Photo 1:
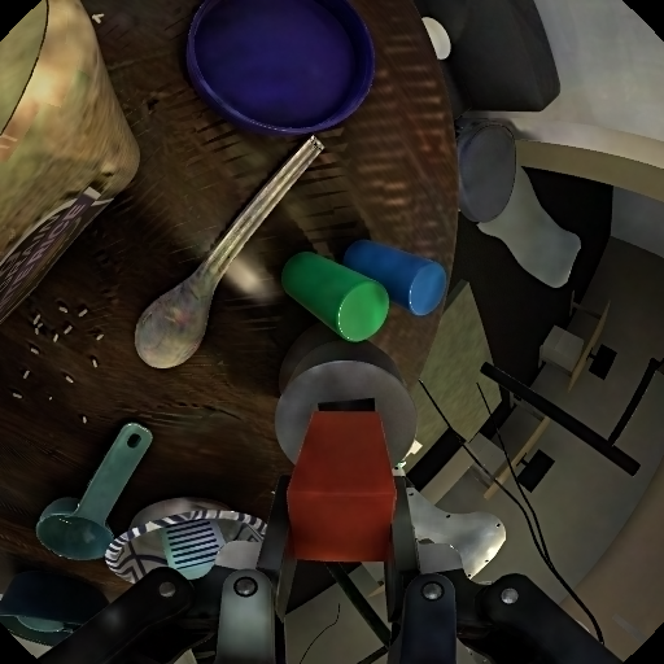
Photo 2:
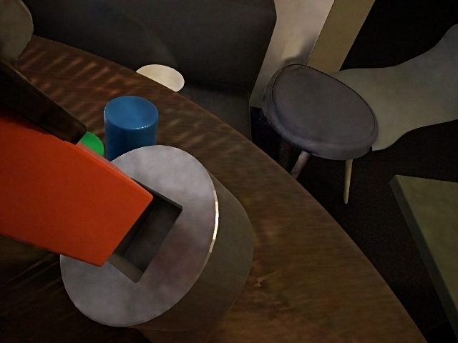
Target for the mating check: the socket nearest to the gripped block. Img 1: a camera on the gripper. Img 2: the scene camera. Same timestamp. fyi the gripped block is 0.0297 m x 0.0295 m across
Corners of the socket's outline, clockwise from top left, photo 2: (129, 176), (184, 207), (136, 284), (85, 243)
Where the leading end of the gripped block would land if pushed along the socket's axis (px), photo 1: (346, 426)
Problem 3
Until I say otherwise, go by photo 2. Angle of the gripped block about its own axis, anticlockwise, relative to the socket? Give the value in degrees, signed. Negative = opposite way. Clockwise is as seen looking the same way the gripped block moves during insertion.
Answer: -6
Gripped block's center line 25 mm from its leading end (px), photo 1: (344, 469)
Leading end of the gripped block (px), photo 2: (108, 212)
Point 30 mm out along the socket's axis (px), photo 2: (77, 199)
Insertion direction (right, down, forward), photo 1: [0.06, -0.21, 0.98]
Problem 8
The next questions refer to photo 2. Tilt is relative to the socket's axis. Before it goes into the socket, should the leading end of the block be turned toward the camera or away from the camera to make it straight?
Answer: away
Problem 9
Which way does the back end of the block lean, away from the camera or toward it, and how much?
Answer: Away from the camera, 5 degrees.
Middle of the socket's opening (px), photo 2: (132, 226)
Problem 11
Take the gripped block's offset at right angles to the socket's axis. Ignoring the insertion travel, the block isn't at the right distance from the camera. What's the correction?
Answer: Bring it closer to the camera.
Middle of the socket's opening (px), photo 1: (345, 429)
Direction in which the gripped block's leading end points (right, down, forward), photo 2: [0.43, 0.44, 0.78]
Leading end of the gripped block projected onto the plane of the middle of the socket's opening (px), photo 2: (130, 222)
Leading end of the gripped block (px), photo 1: (345, 440)
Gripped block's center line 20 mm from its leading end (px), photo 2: (64, 190)
